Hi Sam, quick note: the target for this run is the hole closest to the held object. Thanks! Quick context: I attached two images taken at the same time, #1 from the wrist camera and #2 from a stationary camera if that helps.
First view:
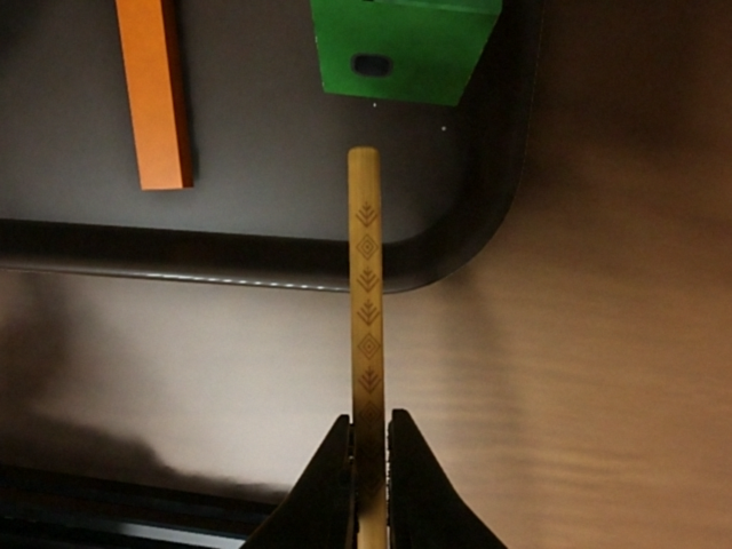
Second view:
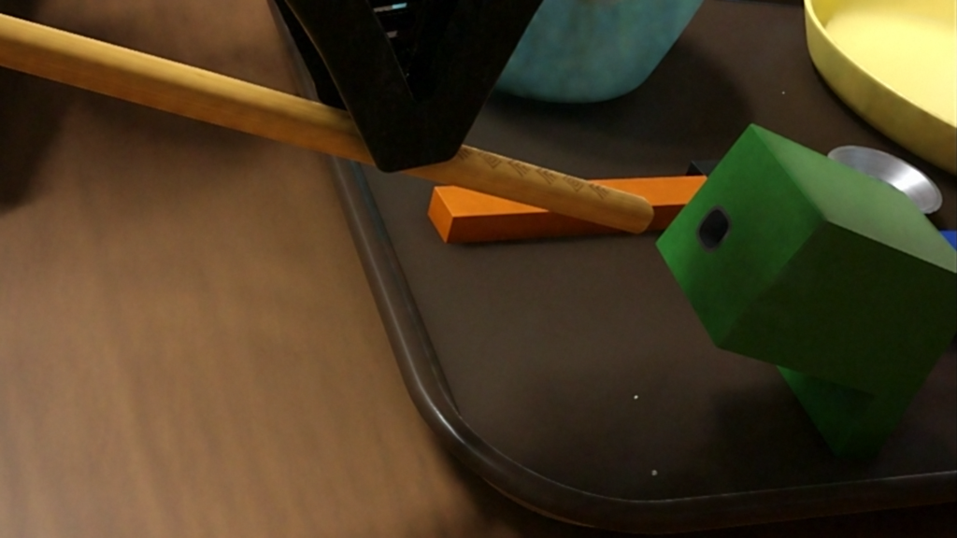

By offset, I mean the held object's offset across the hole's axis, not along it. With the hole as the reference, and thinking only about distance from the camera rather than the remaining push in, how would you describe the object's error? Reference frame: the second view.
Further from the camera than the target
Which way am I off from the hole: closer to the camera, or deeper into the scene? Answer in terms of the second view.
Deeper into the scene.
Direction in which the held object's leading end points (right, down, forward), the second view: [0.79, 0.17, 0.59]
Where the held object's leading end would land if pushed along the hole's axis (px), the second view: (705, 239)
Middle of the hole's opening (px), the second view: (713, 228)
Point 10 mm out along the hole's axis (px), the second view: (679, 216)
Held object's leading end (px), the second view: (642, 216)
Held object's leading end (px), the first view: (363, 150)
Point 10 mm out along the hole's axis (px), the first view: (367, 109)
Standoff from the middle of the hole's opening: 18.2 mm
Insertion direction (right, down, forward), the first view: [0.10, -0.99, 0.09]
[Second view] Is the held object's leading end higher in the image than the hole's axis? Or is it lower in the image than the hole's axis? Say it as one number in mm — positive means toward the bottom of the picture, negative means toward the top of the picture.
2.6
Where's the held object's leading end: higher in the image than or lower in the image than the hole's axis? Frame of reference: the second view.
Lower
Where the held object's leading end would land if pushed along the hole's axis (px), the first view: (371, 73)
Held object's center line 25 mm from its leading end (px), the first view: (365, 261)
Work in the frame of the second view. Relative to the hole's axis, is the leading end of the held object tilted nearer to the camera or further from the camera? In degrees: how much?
6.1 deg further
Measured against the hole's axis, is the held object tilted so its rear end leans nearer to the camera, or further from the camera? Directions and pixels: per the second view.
Nearer
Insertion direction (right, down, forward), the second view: [0.82, 0.25, 0.51]
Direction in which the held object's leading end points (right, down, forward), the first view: [-0.02, -1.00, 0.09]
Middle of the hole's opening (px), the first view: (371, 66)
